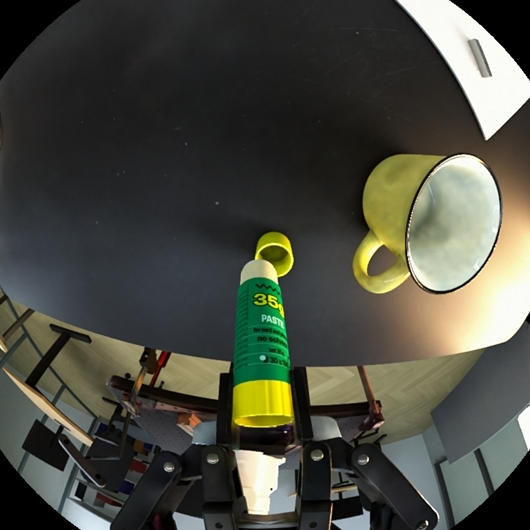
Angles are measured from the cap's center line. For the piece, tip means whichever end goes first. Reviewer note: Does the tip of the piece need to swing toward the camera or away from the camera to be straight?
The tip needs to swing 10° away from the camera.
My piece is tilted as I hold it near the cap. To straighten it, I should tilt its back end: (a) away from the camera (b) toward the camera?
b
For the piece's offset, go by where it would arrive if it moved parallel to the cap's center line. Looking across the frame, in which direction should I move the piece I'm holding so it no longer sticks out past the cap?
To the right.
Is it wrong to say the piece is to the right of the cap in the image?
Yes
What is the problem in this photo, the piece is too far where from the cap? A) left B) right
A
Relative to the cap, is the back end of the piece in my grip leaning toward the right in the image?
Yes
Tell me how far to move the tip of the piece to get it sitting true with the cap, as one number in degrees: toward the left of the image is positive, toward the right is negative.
-4°
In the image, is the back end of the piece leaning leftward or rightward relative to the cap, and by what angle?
Rightward, 4°
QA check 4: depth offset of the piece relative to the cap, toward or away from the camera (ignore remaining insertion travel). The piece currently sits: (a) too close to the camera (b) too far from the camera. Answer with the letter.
b
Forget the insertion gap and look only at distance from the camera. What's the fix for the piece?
Move it toward the camera.
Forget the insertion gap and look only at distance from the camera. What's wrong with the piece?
Too far from the camera.
